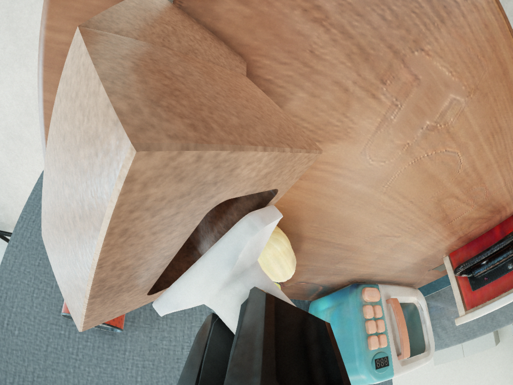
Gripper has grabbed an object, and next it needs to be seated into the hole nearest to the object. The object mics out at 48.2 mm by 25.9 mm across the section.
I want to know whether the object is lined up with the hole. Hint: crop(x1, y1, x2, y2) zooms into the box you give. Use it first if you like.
crop(70, 120, 320, 370)
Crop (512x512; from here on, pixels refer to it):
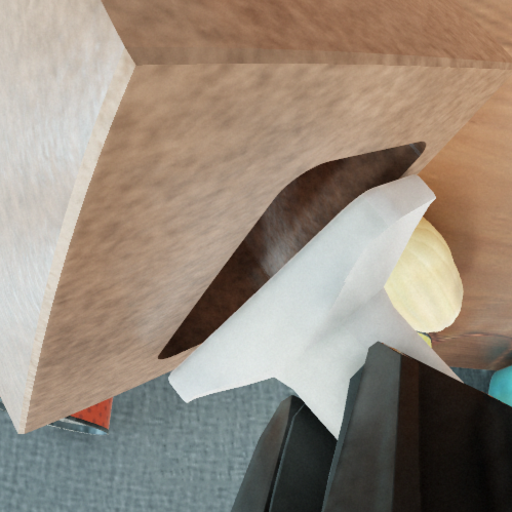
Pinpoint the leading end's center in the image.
[286, 280]
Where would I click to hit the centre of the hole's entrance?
[281, 263]
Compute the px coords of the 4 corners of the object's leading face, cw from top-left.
[157, 384], [364, 187], [421, 169], [243, 332]
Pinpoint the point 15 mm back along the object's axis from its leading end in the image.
[350, 355]
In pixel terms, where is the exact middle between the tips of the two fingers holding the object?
[389, 399]
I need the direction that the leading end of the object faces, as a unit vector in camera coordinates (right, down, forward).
[-0.65, -0.74, 0.19]
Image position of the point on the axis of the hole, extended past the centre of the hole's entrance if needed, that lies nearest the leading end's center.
[290, 277]
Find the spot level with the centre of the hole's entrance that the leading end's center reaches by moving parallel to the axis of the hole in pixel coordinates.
[277, 266]
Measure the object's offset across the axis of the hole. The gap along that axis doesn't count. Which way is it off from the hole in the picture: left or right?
Left
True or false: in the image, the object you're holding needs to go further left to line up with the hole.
False
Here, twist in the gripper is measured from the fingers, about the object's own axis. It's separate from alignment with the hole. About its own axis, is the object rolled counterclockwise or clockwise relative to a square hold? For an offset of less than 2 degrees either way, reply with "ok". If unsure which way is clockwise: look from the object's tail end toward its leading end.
Clockwise
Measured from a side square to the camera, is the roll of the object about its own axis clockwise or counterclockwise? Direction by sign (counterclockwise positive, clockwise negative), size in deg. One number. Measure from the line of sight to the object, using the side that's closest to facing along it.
+33
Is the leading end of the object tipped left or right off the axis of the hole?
Left
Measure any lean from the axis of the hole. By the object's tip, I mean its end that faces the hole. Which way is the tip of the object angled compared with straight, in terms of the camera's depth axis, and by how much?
Toward the camera, 5°
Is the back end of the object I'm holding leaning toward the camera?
No.
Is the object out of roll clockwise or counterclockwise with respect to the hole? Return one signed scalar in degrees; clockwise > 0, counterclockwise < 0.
+14
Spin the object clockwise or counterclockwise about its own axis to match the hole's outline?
Counterclockwise
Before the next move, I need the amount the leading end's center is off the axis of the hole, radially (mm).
0.8 mm
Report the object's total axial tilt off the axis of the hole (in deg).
7 degrees
